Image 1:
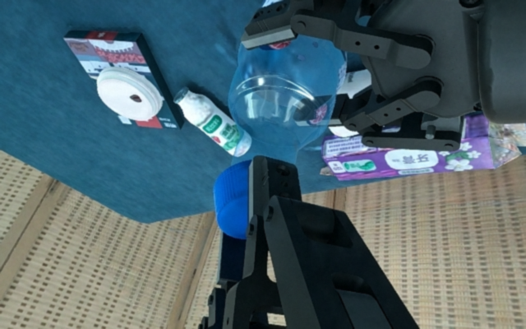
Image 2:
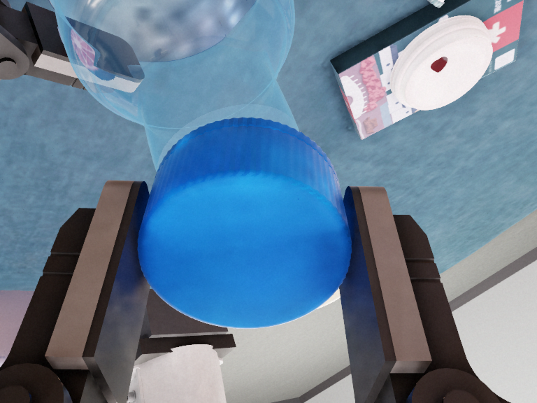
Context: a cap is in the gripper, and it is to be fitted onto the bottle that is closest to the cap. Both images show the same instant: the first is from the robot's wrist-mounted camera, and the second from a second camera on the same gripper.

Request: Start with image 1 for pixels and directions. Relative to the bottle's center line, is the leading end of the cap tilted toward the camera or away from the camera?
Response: Away
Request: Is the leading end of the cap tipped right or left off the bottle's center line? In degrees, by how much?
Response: Left, 21°
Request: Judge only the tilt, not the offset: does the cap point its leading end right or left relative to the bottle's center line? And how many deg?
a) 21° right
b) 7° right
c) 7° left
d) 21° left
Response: d
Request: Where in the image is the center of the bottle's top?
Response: (261, 171)
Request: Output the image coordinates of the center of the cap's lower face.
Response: (252, 186)
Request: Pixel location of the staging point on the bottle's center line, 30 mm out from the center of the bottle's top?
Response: (247, 222)
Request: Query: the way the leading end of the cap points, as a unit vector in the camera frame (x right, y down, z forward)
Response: [-0.17, -0.71, 0.68]
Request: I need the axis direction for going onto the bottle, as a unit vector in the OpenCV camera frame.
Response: [0.22, -0.82, 0.53]
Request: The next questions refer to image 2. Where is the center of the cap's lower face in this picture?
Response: (247, 199)
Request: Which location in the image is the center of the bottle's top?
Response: (231, 160)
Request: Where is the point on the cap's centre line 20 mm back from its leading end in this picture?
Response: (245, 264)
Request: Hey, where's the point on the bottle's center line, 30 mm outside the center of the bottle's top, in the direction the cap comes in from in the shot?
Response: (273, 275)
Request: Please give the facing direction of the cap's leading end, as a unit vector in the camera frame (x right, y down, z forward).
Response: [-0.02, -0.60, 0.80]
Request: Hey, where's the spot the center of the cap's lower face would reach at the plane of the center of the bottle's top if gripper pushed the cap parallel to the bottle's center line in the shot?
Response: (234, 166)
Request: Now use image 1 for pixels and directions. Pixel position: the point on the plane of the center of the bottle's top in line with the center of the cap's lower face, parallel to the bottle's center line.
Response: (256, 170)
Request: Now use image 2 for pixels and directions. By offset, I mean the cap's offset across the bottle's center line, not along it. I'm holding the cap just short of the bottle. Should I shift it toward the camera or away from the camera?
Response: I should shift it toward the camera.
